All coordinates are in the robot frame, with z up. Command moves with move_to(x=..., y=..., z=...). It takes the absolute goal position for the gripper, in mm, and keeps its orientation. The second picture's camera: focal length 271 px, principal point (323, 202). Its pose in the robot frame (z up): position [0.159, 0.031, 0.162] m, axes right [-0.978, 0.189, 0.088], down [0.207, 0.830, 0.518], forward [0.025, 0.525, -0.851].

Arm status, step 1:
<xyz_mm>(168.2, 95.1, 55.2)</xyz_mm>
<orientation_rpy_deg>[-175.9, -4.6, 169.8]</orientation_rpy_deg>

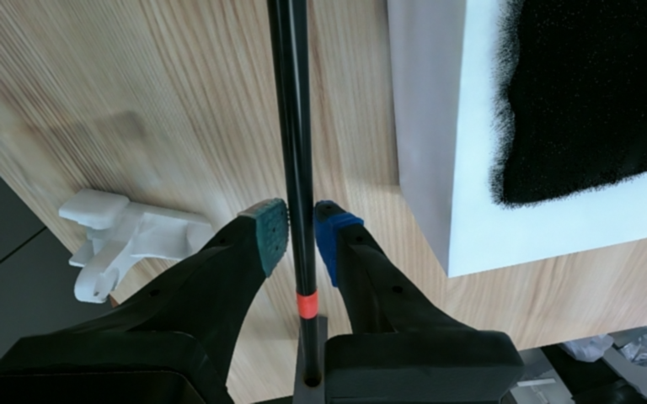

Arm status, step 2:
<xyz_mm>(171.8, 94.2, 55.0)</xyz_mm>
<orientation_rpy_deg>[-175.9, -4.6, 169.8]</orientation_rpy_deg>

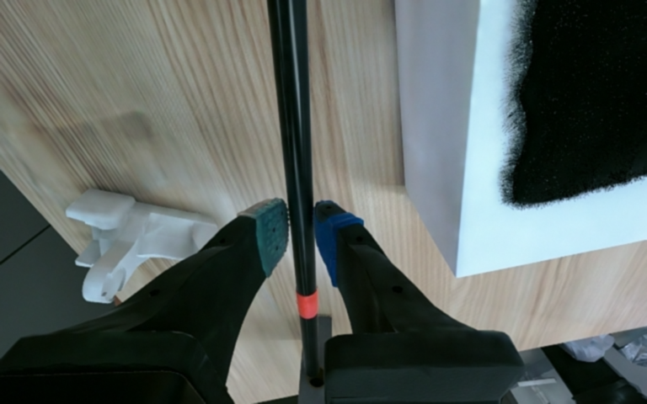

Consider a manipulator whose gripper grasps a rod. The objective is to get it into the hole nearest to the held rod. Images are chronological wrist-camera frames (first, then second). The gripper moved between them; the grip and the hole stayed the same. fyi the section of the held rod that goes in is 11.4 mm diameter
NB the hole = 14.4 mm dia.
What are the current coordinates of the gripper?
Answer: (171.8, 94.2, 55.0)

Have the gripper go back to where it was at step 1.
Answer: move_to(x=168.2, y=95.1, z=55.2)

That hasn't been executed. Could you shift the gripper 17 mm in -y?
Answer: move_to(x=171.8, y=77.2, z=55.0)

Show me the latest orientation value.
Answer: [-175.9, -4.6, 169.8]
